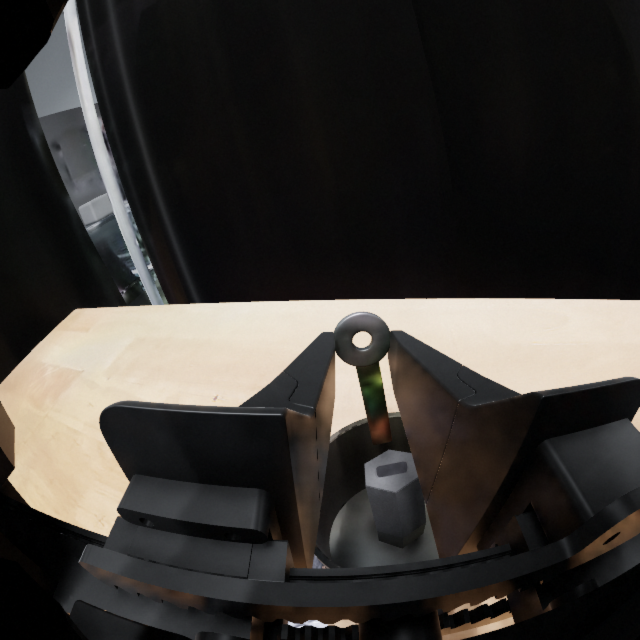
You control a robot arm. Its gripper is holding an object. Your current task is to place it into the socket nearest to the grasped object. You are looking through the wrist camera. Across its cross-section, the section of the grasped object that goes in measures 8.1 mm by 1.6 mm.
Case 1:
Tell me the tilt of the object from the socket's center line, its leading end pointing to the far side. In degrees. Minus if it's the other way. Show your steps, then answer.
If it were straight, the object would be seen about 50° from end-on
It's seen about 49° from end-on
Its tail end leans 50 - 49 = 1° to the near side, so its leading end points to the far side
=> 1
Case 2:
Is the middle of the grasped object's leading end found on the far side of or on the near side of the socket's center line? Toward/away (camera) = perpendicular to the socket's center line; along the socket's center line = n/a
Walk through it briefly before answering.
Leading end at (382, 443), socket at (391, 469)
Gap along the axis ≈ 18.3 mm
Pushed straight in, it lands at (388, 474)
Its miss has a component of 4.1 px to the near side
Scale that way ≈ 1.58 px/mm
Offset = 4.1 / 1.58 = 2.6 mm
=> near side
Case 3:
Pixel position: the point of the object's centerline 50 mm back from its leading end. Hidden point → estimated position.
(359, 328)
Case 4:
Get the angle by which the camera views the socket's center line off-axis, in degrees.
45 degrees
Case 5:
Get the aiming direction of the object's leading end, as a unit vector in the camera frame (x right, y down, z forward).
[0.24, 0.92, 0.30]
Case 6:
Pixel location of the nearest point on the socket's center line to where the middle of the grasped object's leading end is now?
(386, 438)
